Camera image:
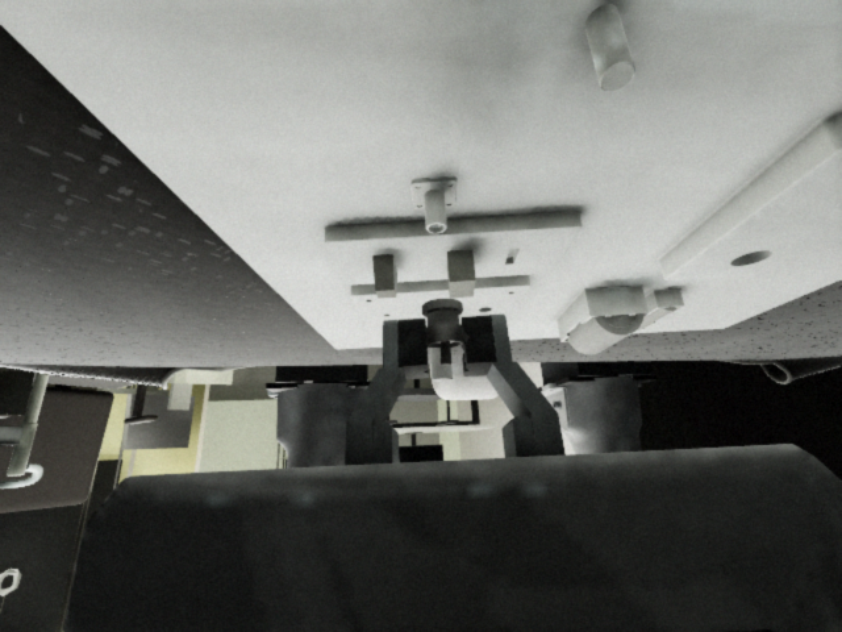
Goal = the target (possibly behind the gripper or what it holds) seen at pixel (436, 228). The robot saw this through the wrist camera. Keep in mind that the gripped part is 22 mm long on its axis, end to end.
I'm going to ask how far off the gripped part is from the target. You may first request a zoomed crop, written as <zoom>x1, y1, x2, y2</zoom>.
<zoom>330, 200, 550, 420</zoom>
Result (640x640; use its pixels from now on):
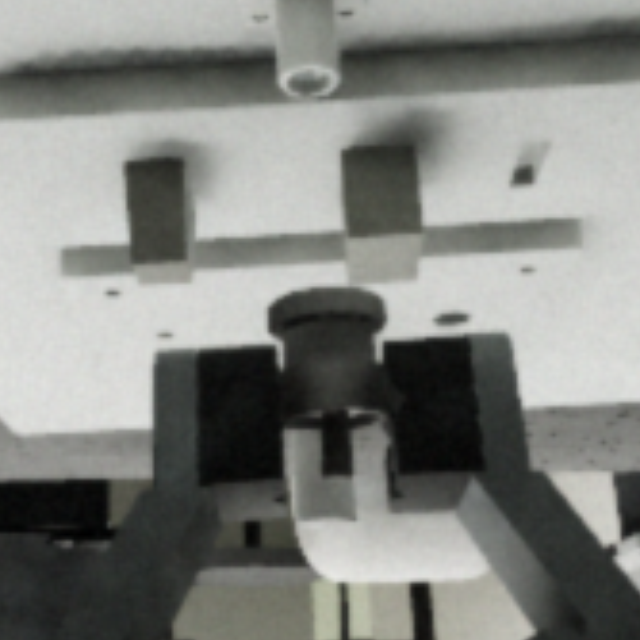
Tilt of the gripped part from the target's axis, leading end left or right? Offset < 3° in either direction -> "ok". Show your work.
Leading end at (325, 304)
20 mm back along its center line: (336, 462)
If it were straight, that would be at (336, 461)
The difference has a component of 0.2 px right
At about 8.38 px/mm, that's 0.2 / 8.38 = 0.0 mm
Its back end leans asin(0.0 / 20) = 0° that way
So: ok
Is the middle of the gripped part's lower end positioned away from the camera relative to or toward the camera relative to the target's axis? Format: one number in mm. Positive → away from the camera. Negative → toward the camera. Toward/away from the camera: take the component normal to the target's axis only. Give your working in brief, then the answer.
Leading end at (325, 304), target at (309, 82)
Gap along the axis ≈ 32.0 mm
Pushed straight on, it lands at (311, 81)
Its miss has a component of 0.6 px toward the camera
Scale that way ≈ 3.98 px/mm
Offset = 0.6 / 3.98 = 0.2 mm
So: -0.2
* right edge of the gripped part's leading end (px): (385, 300)
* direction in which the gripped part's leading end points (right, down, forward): [-0.05, -0.96, 0.29]
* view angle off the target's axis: 59°
